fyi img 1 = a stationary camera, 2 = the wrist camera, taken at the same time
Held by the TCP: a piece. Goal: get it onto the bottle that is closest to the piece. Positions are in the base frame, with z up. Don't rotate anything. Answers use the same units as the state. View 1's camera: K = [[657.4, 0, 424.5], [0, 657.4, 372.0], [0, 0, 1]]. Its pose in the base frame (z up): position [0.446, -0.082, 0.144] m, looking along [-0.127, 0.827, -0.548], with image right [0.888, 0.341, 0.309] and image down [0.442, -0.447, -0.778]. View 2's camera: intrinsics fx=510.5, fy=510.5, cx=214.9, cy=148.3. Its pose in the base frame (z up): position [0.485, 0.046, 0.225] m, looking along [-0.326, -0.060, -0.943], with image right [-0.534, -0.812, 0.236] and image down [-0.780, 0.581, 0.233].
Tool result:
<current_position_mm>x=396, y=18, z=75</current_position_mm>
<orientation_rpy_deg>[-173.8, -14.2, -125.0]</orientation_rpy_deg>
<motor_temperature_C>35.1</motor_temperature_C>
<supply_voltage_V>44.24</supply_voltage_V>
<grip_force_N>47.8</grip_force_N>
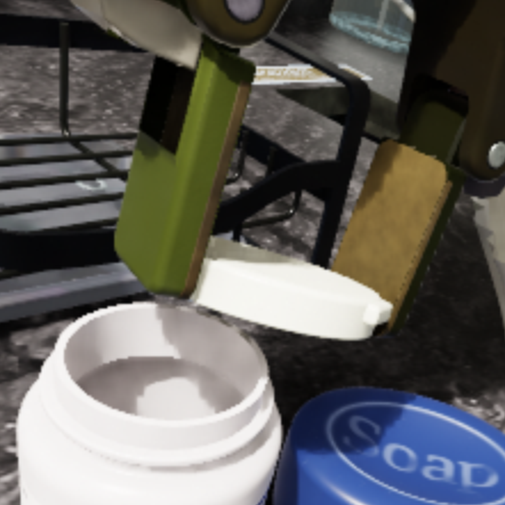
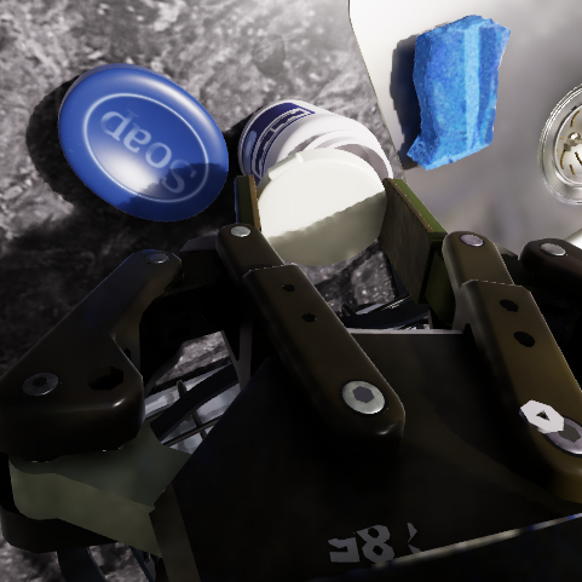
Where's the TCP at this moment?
x=396, y=18, z=75
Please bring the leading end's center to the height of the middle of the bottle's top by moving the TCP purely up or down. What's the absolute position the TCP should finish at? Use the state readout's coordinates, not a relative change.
x=396, y=18, z=64
